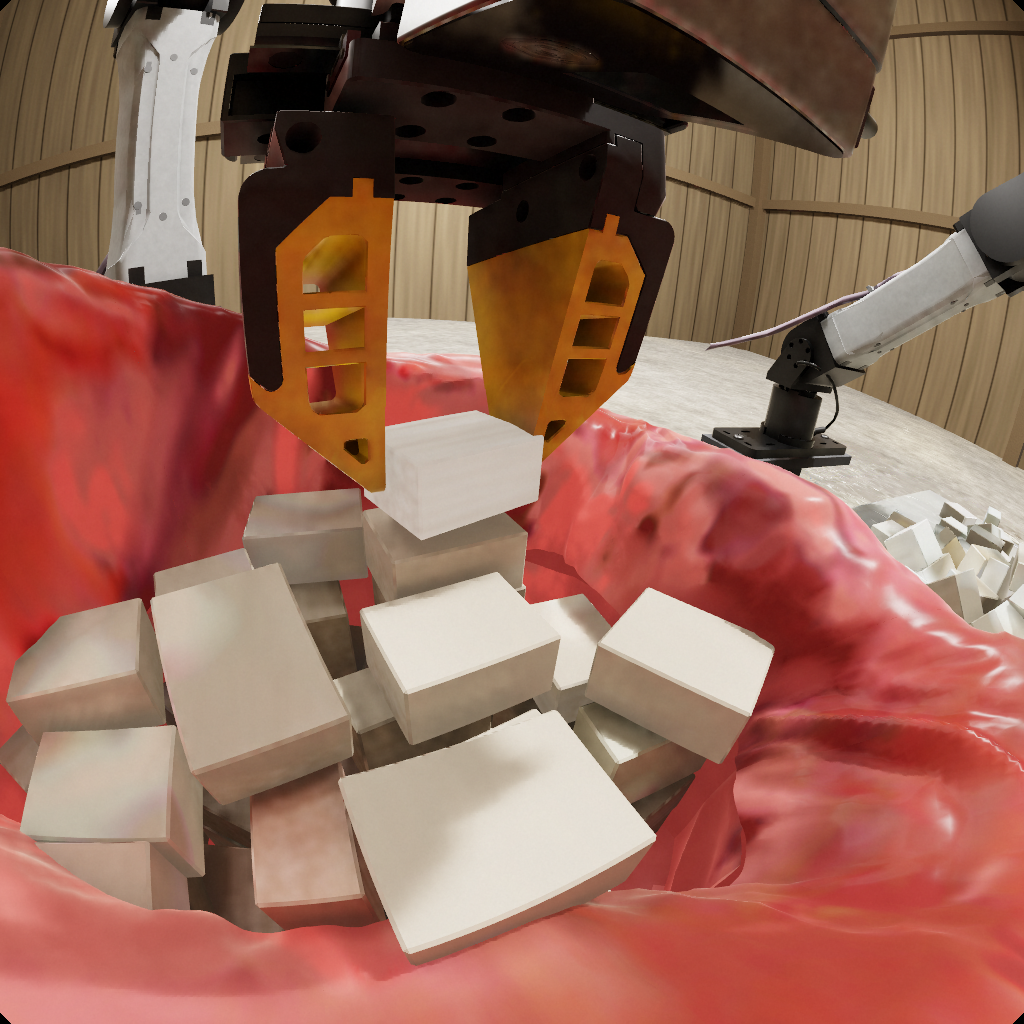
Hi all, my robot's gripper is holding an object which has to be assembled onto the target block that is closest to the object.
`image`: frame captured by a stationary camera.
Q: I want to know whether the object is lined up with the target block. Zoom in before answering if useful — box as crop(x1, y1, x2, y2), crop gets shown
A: crop(290, 370, 650, 730)
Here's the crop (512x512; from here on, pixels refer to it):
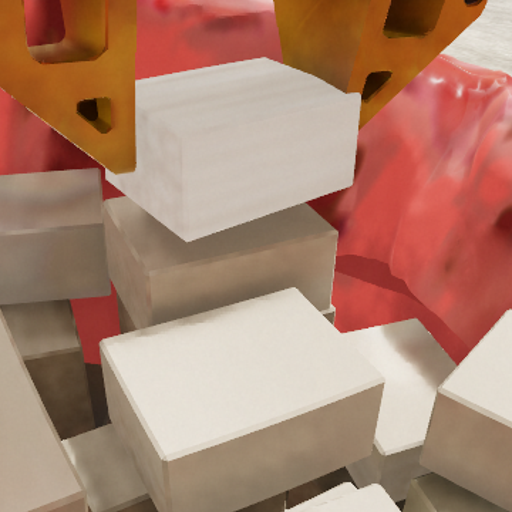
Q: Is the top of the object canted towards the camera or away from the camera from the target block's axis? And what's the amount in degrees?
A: 1° away
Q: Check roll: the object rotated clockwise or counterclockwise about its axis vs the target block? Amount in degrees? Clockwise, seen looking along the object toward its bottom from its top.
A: 12° counterclockwise
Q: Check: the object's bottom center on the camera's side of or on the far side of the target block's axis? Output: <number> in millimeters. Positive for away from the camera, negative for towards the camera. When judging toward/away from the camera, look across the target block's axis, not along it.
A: 0.5
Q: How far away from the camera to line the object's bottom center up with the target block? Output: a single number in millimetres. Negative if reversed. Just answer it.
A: -0.5
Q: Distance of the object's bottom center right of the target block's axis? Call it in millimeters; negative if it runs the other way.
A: 2.1
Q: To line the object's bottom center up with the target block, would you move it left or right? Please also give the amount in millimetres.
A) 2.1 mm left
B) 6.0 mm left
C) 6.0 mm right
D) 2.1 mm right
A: A
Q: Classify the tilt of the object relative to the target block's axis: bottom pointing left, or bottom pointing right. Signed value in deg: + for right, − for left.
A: 0
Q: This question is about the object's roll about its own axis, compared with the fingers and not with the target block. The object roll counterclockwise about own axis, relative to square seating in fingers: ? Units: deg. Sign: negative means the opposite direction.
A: 12
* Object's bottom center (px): (229, 183)
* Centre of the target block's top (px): (216, 214)
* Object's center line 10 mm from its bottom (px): (230, 130)
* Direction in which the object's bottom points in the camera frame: [-0.07, 0.89, 0.45]
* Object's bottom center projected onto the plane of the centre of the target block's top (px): (228, 213)
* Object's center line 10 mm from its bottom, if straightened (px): (230, 131)
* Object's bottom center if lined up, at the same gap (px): (217, 184)
